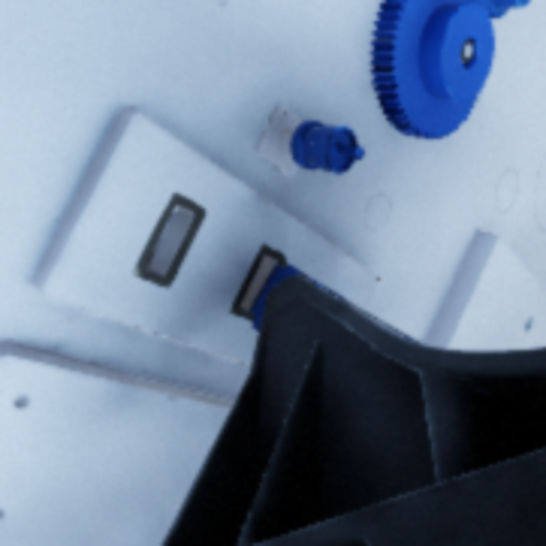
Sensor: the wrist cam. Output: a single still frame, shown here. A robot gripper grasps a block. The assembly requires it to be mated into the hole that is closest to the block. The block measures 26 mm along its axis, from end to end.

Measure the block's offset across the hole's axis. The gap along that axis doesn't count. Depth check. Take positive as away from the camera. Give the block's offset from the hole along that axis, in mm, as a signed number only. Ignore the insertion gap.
-2.1

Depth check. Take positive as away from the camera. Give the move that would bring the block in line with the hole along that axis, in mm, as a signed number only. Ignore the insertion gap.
+2.1

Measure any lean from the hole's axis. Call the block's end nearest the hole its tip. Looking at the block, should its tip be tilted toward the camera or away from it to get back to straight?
toward

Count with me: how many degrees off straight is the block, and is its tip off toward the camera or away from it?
15 degrees, away from the camera.

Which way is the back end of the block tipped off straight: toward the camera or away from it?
The back end is tipped toward the camera.
